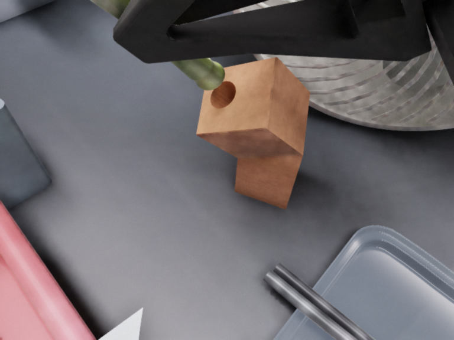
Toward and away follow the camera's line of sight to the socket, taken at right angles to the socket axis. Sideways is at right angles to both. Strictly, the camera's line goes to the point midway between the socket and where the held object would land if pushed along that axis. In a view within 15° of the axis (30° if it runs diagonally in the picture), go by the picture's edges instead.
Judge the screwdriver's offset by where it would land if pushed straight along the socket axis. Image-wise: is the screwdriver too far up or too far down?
Too far up
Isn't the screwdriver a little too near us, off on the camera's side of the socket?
Yes
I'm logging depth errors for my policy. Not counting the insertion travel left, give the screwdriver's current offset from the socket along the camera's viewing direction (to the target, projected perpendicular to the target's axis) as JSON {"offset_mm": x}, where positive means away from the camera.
{"offset_mm": -3.2}
